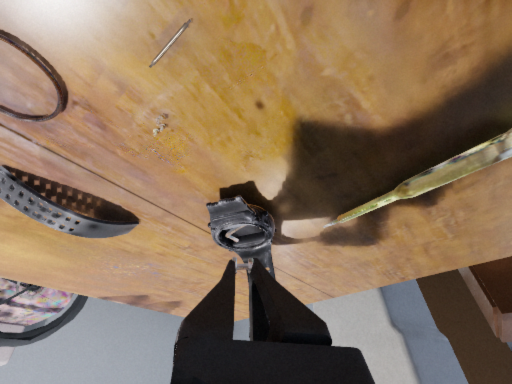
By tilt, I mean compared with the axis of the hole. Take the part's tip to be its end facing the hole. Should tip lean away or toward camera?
toward
